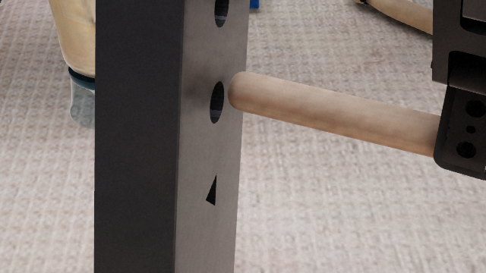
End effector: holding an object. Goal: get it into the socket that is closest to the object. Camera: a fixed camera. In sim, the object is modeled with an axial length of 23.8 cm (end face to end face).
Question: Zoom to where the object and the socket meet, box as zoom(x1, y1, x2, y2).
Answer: zoom(170, 10, 360, 200)
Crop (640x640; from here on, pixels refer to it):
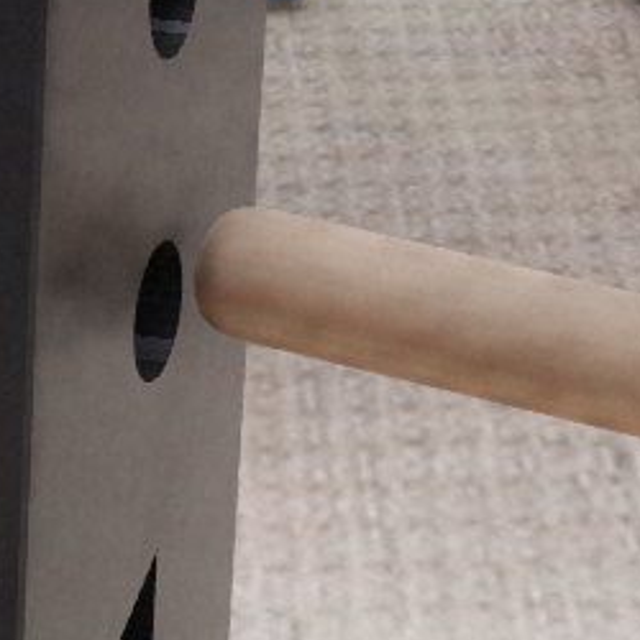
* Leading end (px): x=208, y=263
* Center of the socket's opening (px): x=158, y=311
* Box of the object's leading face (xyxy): [184, 208, 231, 317]
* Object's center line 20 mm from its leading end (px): x=373, y=301
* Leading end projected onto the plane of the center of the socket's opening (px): x=182, y=259
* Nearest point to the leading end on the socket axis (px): x=185, y=315
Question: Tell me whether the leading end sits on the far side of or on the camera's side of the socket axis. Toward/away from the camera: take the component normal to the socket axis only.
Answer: Far side
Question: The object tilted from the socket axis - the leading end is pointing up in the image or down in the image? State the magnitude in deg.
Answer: 5° up
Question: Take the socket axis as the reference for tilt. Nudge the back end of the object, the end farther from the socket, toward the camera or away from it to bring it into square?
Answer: Away from it
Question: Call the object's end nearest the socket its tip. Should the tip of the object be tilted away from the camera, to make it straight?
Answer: No
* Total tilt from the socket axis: 7°
